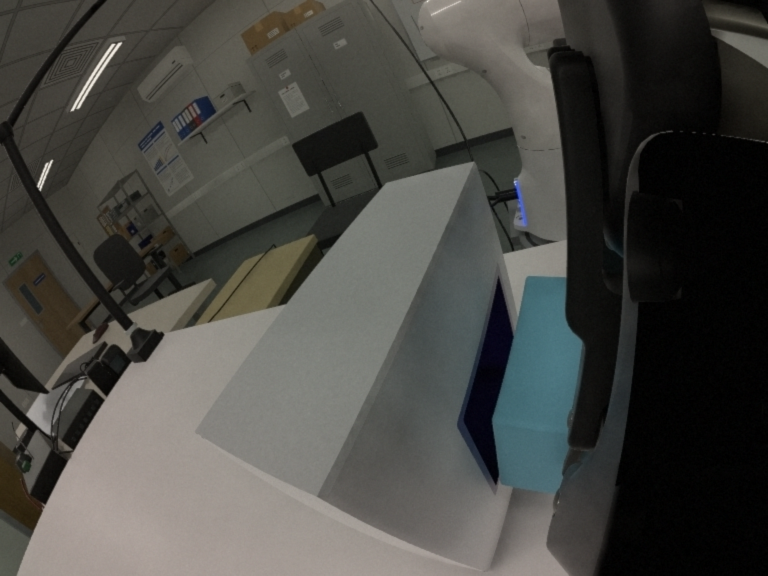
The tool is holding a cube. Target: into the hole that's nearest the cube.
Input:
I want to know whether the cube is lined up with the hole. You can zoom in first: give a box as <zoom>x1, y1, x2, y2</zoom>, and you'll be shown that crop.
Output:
<zoom>290, 166, 700, 576</zoom>
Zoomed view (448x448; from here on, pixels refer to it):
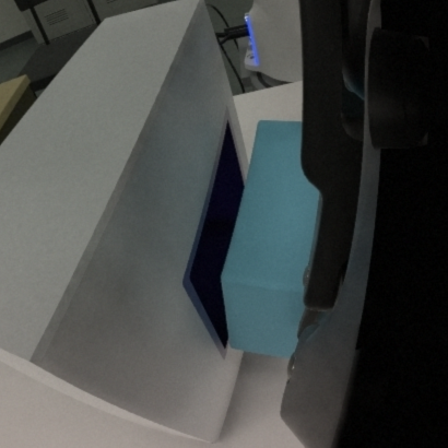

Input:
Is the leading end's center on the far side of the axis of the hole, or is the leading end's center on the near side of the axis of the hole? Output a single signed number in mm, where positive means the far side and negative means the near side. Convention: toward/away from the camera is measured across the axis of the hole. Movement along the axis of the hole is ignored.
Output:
-0.6

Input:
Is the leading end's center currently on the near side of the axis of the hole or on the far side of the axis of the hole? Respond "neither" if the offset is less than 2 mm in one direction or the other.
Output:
neither

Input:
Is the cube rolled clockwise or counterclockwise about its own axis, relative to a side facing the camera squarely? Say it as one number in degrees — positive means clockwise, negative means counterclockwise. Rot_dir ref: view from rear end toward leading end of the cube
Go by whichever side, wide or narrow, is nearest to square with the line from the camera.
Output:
32

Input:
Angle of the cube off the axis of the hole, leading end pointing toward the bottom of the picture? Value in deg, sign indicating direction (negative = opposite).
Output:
-6

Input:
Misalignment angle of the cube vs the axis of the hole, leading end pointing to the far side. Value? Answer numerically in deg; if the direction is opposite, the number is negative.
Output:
-3

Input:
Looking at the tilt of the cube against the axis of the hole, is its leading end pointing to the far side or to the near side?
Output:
Near side
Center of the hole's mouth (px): [230, 242]
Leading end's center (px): [247, 242]
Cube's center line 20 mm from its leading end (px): [303, 248]
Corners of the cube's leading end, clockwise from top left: [257, 118], [261, 222], [228, 348], [219, 279]
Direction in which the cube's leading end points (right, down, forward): [-0.85, -0.04, 0.52]
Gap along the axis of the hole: 6.1 mm
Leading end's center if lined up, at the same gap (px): [247, 242]
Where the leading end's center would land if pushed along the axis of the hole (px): [230, 241]
